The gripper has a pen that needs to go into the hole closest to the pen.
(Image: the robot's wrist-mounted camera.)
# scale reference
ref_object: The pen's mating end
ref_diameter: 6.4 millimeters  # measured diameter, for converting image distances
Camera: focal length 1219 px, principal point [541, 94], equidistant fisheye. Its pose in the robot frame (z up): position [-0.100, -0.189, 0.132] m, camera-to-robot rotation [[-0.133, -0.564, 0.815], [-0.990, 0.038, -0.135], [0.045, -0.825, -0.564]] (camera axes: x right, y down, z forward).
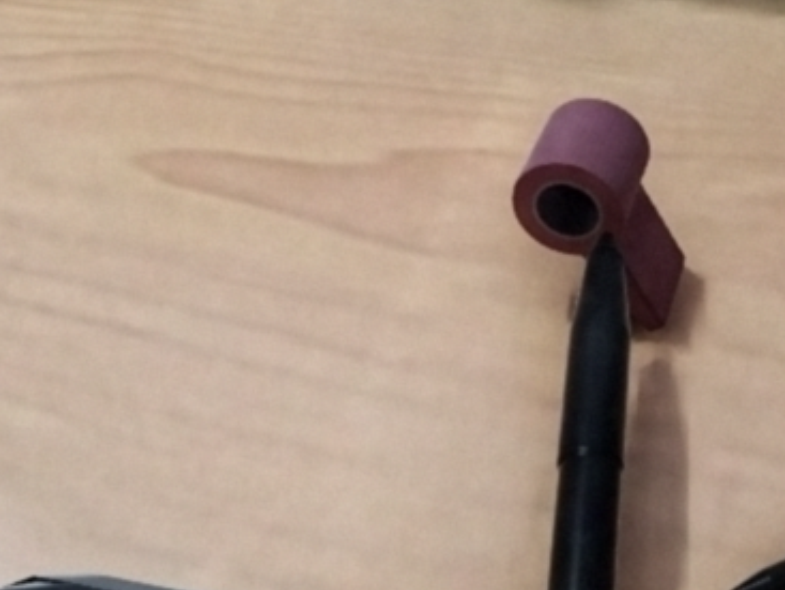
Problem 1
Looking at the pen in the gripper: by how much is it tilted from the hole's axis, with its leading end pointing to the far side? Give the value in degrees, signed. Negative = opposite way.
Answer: 0
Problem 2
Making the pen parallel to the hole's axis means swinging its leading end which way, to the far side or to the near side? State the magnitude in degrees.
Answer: 0°
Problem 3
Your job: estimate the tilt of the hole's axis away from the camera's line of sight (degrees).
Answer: 41°
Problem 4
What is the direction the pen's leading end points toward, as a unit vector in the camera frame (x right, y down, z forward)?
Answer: [0.08, -0.60, 0.79]
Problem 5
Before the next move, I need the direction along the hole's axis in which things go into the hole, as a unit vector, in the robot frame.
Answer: [0.91, -0.41, 0.00]
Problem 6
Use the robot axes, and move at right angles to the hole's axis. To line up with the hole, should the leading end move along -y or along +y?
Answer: +y
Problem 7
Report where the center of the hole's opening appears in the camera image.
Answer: [567, 210]
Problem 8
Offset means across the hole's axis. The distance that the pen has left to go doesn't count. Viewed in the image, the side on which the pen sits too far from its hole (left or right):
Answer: Right
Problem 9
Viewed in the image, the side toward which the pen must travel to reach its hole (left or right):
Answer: Left
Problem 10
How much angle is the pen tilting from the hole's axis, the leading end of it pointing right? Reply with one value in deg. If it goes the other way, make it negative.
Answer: -12
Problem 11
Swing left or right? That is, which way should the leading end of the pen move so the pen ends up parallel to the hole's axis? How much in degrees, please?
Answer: right, 12°
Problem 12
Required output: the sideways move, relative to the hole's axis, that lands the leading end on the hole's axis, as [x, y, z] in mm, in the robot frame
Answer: [2.7, 6.0, 1.2]
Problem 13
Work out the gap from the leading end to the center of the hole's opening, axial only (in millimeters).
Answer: 2.1 mm
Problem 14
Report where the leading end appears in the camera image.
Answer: [606, 235]
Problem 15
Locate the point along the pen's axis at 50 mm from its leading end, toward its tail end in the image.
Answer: [588, 529]
